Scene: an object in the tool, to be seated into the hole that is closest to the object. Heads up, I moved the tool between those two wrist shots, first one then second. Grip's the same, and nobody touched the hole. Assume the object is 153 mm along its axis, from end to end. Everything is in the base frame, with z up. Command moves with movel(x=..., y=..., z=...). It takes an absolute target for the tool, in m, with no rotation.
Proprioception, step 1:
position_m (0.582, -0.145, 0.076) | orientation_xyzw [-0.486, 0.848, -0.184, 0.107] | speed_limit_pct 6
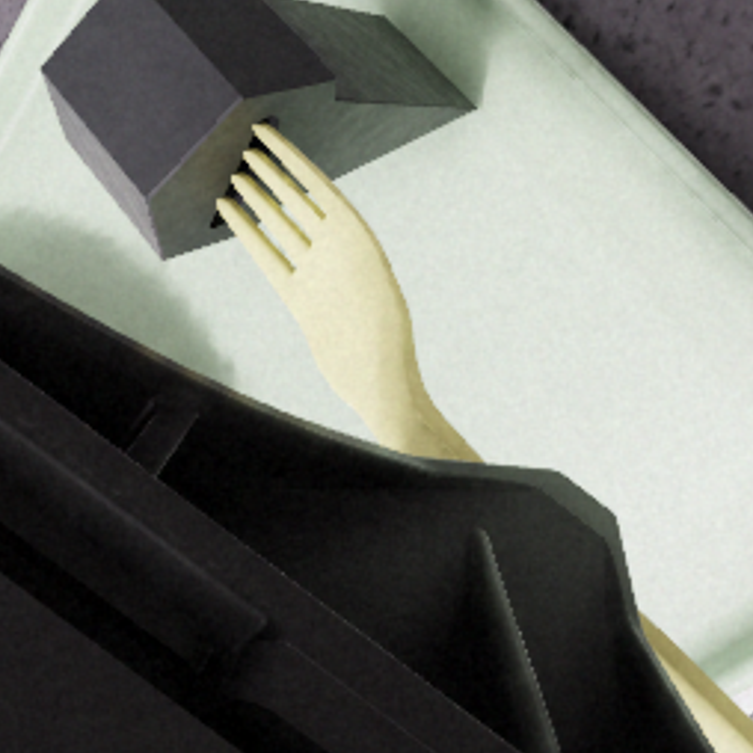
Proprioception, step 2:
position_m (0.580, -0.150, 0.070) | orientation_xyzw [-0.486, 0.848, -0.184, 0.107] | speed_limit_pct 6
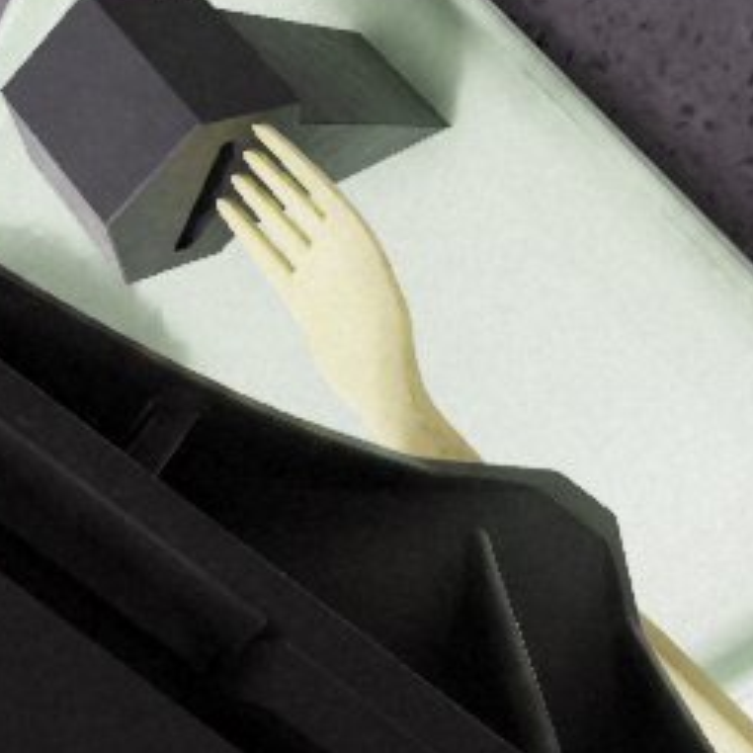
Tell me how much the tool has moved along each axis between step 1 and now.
(-0.002, -0.005, -0.006)
